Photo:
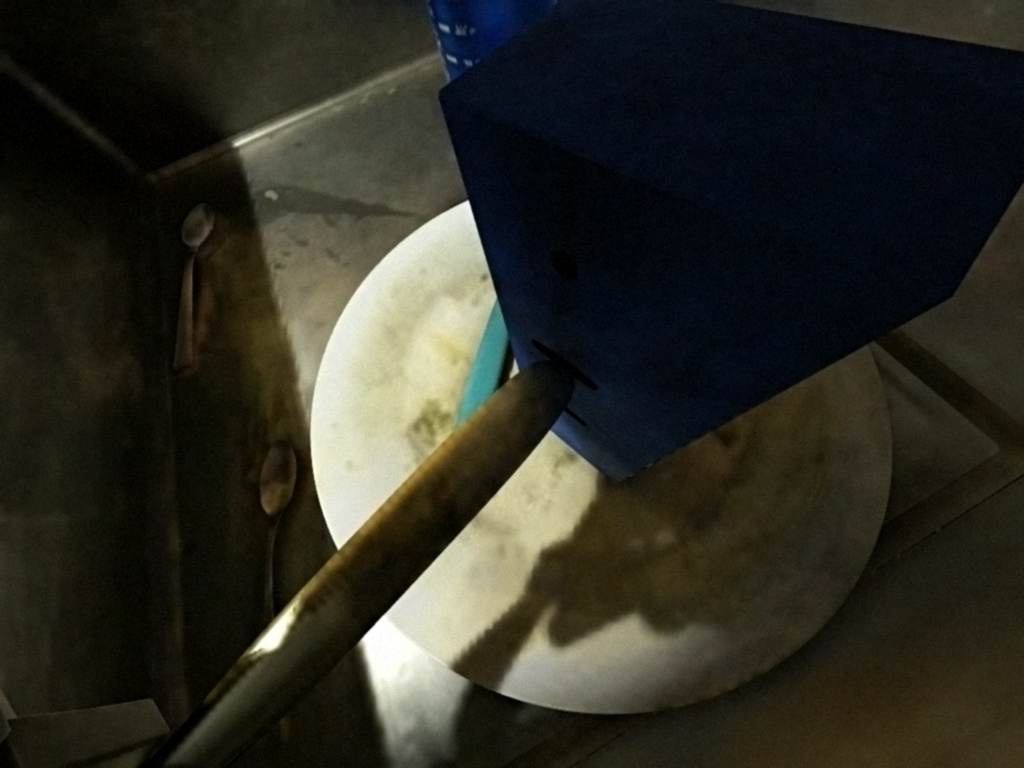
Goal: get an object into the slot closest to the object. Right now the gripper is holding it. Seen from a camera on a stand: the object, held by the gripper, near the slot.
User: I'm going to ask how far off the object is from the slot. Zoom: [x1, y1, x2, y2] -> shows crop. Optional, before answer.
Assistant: [370, 310, 620, 560]
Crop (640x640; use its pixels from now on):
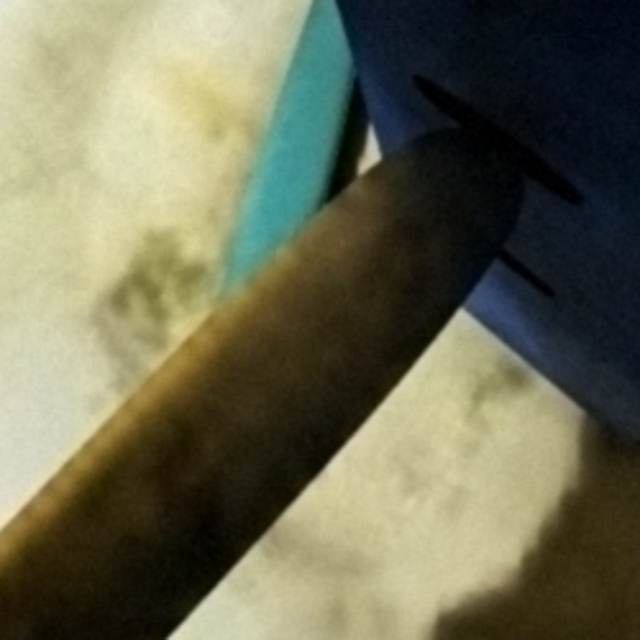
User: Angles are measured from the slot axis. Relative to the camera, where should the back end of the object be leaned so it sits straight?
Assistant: Away from the camera
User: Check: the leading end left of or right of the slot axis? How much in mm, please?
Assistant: 0 mm
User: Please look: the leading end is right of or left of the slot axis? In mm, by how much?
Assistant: 0 mm
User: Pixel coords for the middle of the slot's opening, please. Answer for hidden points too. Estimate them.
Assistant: [494, 138]
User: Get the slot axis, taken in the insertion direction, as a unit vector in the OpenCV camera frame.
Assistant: [0.68, -0.71, 0.19]
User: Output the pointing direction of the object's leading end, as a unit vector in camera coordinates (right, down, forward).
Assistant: [0.68, -0.67, 0.29]
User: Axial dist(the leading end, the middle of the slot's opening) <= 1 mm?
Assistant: Yes
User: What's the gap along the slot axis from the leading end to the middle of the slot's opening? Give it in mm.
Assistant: 1 mm
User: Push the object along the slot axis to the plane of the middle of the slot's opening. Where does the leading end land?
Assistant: [498, 141]
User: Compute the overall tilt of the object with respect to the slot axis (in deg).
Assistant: 5.9
